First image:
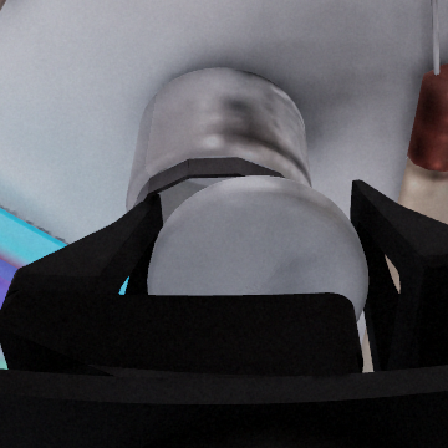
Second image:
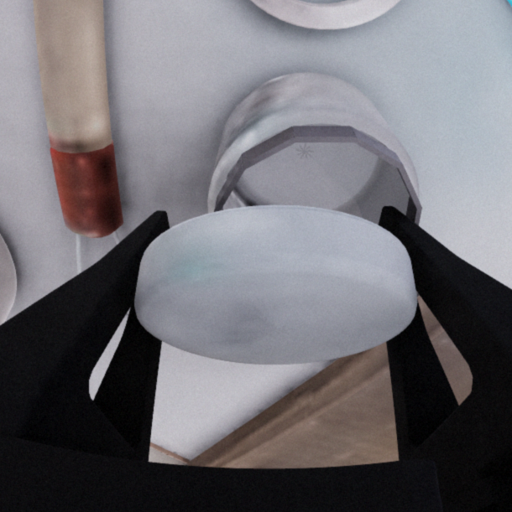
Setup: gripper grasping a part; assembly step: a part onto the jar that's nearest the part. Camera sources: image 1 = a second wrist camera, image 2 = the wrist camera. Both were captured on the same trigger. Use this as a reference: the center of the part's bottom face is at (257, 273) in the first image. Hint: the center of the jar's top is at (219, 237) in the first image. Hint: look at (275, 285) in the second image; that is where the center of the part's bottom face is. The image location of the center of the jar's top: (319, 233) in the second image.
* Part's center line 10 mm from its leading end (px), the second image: (275, 326)
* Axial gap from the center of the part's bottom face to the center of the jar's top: 17 mm
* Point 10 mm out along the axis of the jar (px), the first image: (218, 262)

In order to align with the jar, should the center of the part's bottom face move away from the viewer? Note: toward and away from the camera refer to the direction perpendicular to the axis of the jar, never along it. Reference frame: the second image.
No

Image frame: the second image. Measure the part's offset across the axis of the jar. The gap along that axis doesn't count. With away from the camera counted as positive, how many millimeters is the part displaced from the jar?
1 mm
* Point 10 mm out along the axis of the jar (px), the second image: (323, 257)
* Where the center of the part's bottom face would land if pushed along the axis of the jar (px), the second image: (274, 241)
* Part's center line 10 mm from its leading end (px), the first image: (258, 291)

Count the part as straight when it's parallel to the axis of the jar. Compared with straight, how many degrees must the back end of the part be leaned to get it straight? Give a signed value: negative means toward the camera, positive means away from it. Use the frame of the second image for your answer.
-22°

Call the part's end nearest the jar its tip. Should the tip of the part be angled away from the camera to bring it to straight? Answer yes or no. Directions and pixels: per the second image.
yes

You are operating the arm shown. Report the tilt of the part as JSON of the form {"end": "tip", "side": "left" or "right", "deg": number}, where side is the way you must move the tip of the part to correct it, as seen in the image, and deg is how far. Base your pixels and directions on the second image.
{"end": "tip", "side": "left", "deg": 3}

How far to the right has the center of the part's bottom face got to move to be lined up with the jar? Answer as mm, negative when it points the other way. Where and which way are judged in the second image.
12

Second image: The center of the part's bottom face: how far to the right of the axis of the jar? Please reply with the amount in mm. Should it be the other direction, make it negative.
-12
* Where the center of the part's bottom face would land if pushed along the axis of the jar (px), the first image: (256, 230)

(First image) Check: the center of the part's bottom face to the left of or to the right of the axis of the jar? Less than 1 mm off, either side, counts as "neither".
Right

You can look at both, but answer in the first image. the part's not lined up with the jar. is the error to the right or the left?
to the right

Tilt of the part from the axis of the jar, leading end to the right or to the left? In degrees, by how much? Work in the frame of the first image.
Right, 1°
